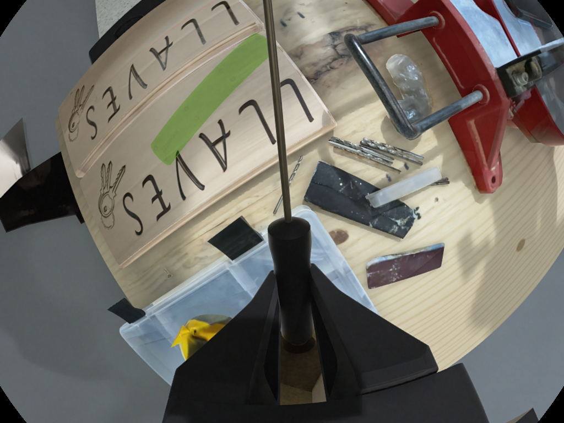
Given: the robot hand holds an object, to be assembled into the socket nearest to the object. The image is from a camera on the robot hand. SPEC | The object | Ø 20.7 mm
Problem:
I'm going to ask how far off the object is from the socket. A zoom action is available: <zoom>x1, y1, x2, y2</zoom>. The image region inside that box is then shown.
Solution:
<zoom>210, 220, 390, 400</zoom>
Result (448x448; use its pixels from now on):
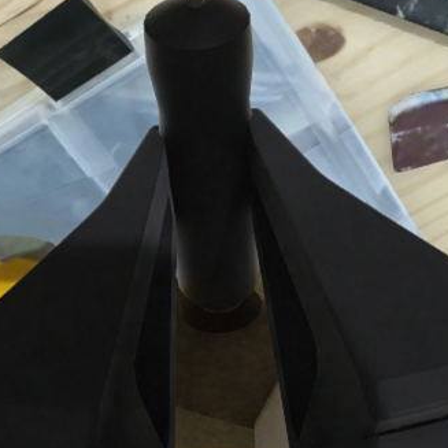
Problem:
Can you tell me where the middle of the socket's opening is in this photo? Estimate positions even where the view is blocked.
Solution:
(220, 305)
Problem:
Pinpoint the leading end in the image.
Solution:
(219, 291)
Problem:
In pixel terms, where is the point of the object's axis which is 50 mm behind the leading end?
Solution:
(209, 170)
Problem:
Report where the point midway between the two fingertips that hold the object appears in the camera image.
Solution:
(206, 140)
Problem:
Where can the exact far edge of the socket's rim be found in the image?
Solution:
(218, 281)
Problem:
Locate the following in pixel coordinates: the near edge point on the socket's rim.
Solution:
(222, 333)
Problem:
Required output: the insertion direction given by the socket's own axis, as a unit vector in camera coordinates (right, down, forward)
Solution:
[0.09, 0.98, 0.15]
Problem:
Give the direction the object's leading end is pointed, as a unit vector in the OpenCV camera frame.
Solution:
[0.09, 0.88, 0.47]
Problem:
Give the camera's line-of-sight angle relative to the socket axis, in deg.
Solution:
48 degrees
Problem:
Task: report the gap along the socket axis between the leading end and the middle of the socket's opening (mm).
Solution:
4.2 mm
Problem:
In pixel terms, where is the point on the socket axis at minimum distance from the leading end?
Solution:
(219, 294)
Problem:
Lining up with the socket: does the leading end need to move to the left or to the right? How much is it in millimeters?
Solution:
0.0 mm
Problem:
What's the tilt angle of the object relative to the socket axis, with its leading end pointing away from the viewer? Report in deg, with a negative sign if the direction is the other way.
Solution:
19
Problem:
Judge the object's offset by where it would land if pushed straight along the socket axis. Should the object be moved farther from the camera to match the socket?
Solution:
No
